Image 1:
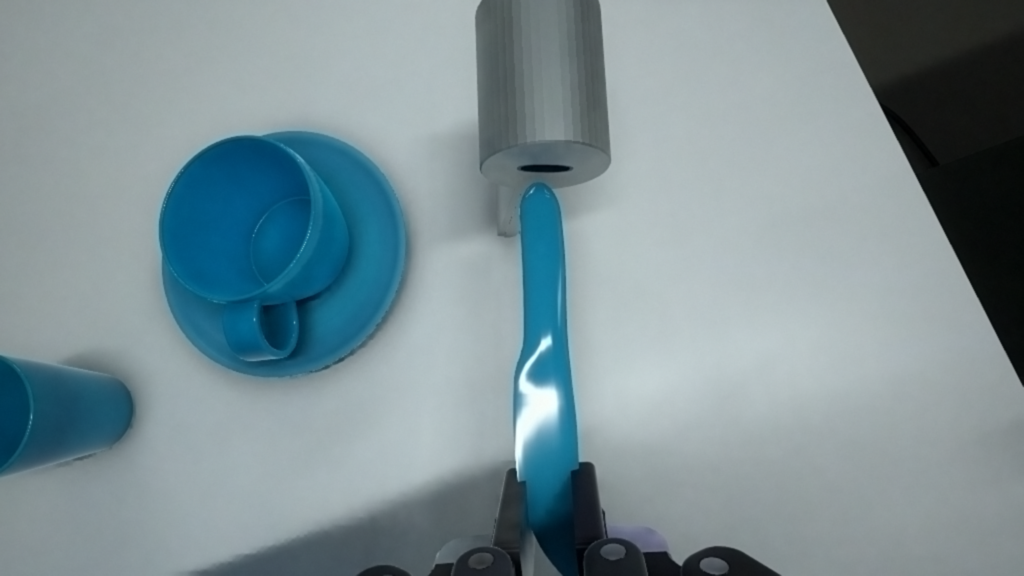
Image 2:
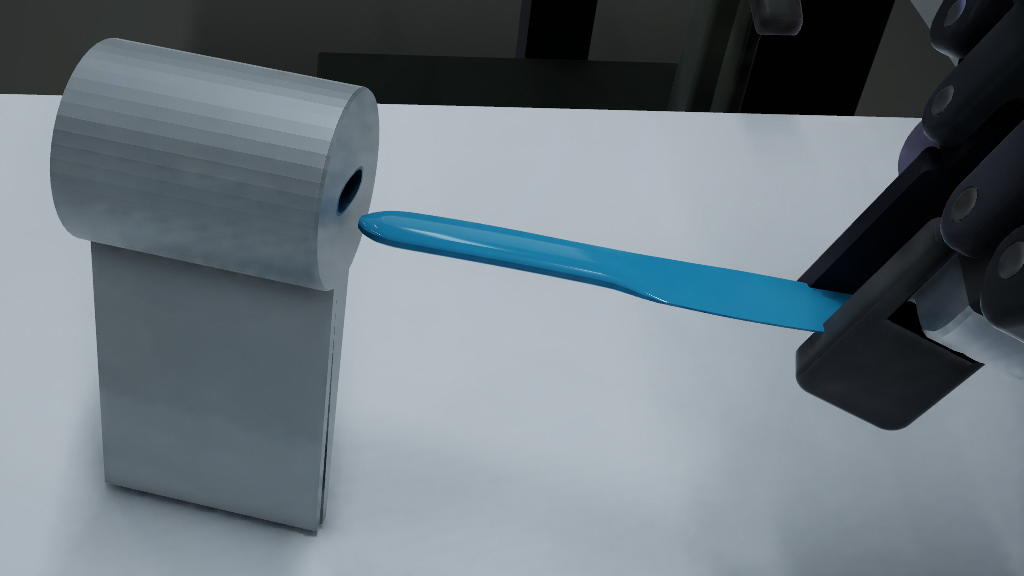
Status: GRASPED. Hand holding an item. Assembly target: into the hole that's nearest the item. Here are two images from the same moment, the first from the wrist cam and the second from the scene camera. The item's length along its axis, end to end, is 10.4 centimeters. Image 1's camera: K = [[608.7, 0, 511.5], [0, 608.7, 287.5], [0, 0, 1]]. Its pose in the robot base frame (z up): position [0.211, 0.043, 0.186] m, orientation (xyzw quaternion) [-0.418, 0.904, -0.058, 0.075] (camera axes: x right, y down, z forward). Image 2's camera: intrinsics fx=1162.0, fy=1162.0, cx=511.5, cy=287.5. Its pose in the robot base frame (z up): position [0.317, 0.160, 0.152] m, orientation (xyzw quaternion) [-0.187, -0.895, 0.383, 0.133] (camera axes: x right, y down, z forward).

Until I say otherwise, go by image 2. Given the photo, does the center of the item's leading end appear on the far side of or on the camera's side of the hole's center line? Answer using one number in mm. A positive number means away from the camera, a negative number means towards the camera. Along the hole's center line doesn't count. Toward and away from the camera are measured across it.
+1.4
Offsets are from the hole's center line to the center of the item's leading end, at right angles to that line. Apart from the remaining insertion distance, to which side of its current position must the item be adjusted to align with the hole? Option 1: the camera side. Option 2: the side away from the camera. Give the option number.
1
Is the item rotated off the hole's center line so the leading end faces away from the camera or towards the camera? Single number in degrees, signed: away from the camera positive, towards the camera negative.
+1
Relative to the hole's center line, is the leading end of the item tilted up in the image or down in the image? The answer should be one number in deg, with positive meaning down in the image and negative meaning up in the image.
+1
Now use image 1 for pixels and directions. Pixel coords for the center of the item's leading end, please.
(538, 183)
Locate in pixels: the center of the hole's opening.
(545, 168)
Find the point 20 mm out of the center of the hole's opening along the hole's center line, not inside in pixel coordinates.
(548, 238)
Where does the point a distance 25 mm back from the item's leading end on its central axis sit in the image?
(542, 269)
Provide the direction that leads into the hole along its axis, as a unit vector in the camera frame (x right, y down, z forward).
[-0.04, -0.98, 0.17]
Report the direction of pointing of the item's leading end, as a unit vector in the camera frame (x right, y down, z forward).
[-0.04, -0.98, 0.20]
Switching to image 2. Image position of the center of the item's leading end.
(360, 221)
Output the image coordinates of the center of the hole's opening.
(350, 190)
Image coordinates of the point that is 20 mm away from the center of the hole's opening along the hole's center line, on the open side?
(461, 213)
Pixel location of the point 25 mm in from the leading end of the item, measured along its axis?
(499, 247)
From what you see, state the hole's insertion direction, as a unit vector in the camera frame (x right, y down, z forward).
[-0.97, -0.21, 0.09]
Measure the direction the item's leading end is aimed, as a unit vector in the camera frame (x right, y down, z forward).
[-0.98, -0.18, 0.11]
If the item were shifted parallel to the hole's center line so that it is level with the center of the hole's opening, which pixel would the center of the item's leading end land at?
(346, 218)
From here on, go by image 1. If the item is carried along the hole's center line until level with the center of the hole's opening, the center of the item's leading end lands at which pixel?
(538, 175)
